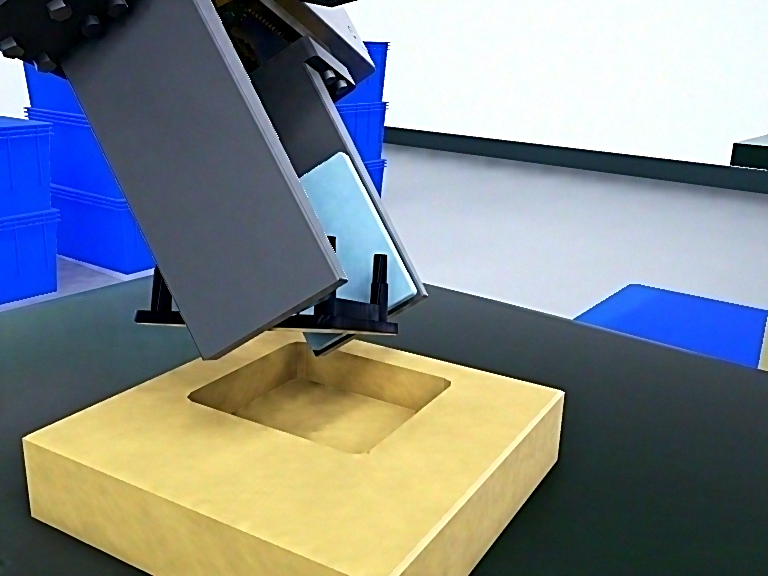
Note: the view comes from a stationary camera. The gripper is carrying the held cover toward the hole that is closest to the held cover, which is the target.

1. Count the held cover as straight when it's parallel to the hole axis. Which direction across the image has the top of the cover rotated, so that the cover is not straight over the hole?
Right
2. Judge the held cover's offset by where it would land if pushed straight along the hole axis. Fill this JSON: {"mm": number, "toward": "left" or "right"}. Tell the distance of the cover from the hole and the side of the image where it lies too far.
{"mm": 10.8, "toward": "left"}
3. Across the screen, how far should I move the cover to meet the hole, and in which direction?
10.8 mm to the right
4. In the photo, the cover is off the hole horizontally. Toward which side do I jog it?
The right side
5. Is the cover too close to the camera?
Yes.
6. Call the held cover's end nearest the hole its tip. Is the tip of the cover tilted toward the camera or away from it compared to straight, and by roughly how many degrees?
Toward the camera, 21°
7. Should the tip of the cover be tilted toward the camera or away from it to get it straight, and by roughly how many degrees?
Away from the camera, 21°
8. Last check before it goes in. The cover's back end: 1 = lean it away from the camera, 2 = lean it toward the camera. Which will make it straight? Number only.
2
